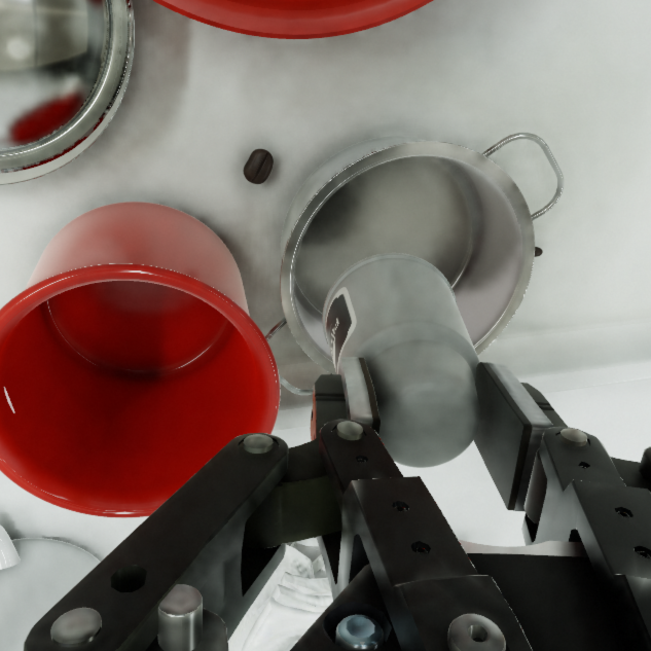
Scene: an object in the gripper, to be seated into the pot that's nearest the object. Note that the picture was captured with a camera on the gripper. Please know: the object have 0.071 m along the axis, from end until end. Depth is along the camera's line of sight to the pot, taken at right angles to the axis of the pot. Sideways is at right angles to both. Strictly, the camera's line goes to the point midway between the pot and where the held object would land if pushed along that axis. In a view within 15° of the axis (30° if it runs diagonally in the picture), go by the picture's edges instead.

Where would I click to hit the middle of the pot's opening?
[410, 277]

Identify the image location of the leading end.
[389, 316]

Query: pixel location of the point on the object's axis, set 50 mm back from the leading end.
[413, 387]

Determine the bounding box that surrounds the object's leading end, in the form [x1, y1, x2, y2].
[322, 252, 455, 375]

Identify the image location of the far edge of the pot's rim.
[465, 355]

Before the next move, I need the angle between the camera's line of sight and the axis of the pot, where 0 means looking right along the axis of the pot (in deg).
31 deg

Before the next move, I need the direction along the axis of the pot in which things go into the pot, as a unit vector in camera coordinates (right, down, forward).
[-0.19, -0.48, 0.86]

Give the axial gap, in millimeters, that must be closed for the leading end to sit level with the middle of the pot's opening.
17.0 mm

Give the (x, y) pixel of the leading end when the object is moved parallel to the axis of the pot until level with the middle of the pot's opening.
[375, 296]

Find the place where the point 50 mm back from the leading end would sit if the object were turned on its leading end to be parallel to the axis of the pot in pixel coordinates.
[440, 396]

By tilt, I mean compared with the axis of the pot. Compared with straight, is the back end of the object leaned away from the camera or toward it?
Toward the camera

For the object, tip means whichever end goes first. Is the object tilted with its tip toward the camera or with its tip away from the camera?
It's tilted 9° with its tip away from the camera.
